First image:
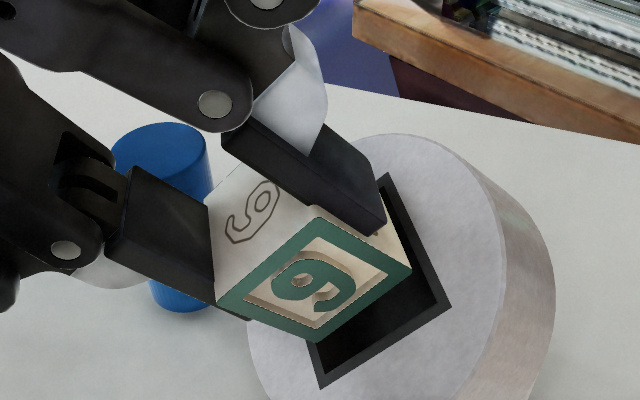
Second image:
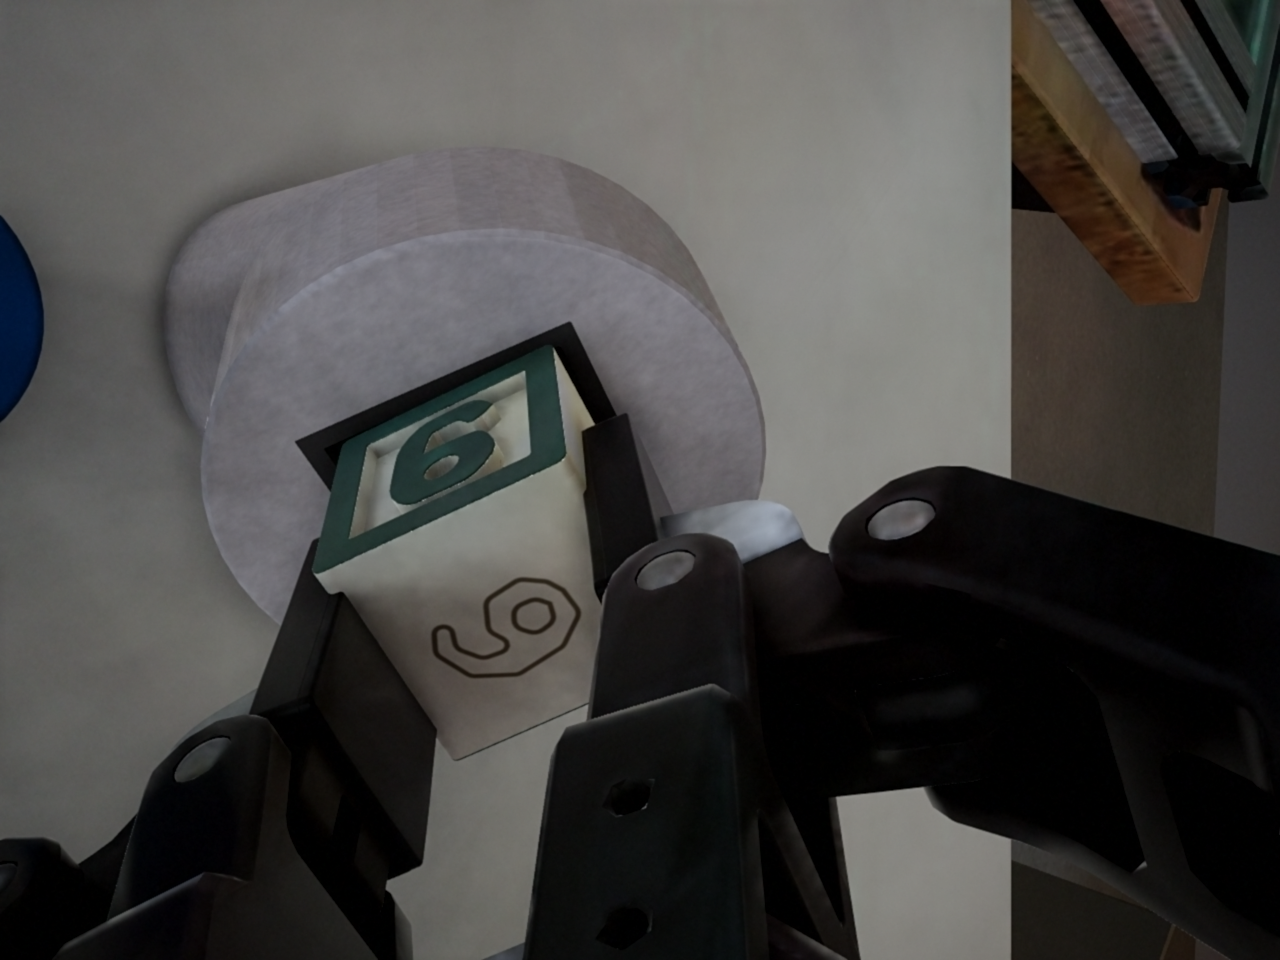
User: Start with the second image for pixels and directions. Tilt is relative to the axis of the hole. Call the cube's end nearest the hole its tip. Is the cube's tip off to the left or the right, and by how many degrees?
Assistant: The right, 3°
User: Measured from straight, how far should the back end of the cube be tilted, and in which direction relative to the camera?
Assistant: 7°, away from the camera
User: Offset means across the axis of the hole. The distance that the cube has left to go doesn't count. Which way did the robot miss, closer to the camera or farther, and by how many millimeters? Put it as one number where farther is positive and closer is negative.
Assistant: -4 mm
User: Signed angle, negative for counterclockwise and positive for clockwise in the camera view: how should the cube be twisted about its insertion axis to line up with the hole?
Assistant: 2°
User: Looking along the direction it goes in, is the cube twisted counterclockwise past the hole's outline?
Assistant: Yes.
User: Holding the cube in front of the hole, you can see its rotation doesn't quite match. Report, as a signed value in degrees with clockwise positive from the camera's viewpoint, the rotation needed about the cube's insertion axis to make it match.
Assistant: +2 degrees
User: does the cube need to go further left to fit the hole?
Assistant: yes
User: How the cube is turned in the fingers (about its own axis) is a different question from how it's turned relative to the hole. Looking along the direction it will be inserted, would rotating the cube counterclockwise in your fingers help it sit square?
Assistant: No
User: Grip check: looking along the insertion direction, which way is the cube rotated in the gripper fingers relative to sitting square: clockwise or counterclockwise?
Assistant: Counterclockwise
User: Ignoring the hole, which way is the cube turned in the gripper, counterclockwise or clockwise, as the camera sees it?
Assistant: It's turned counterclockwise in the gripper.
